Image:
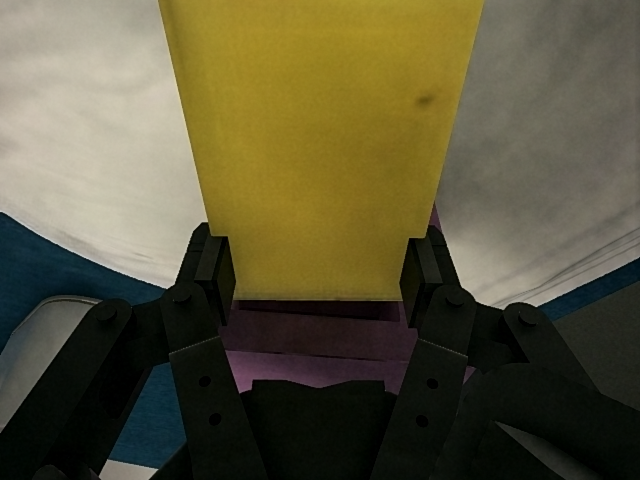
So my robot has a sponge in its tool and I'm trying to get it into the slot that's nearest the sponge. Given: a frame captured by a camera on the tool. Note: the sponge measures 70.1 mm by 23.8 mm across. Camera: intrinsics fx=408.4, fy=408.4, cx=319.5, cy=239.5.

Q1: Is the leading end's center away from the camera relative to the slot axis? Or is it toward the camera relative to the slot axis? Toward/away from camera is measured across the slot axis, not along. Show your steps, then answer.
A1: Leading end at (317, 278), slot at (315, 290)
Gap along the axis ≈ 13.4 mm
Pushed straight in, it lands at (314, 297)
Its miss has a component of 7.4 px toward the camera
Scale that way ≈ 1.91 px/mm
Offset = 7.4 / 1.91 = 3.9 mm
=> Toward
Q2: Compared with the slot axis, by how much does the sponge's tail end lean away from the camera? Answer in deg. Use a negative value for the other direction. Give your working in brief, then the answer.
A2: If it were straight, the sponge would be seen about 38° from end-on
It's seen about 42° from end-on
Its tail end leans 42 - 38 = 4° away from the camera, so its leading end points toward the camera
=> 4
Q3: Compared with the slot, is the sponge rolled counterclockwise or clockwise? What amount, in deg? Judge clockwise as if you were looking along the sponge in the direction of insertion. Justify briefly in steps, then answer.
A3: Across its leading end, its midline runs from (230, 277) to (405, 278)
Matched to the slot, that would run from (230, 275) to (405, 280)
So it's rolled about 2° counterclockwise
=> Counterclockwise, 2°
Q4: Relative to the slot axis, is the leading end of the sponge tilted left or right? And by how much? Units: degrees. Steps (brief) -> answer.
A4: Leading end at (317, 278)
50 mm back along its center line: (318, 172)
If it were straight, that would be at (332, 179)
The difference has a component of 14.6 px left
At about 3.18 px/mm, that's 14.6 / 3.18 = 4.6 mm
Its tail end leans asin(4.6 / 50) = 5° that way, so its leading end points right
=> Right, 5°
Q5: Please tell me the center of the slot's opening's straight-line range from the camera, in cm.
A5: 17.7 cm
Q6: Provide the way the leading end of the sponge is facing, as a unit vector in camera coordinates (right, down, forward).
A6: [-0.01, 0.74, 0.68]
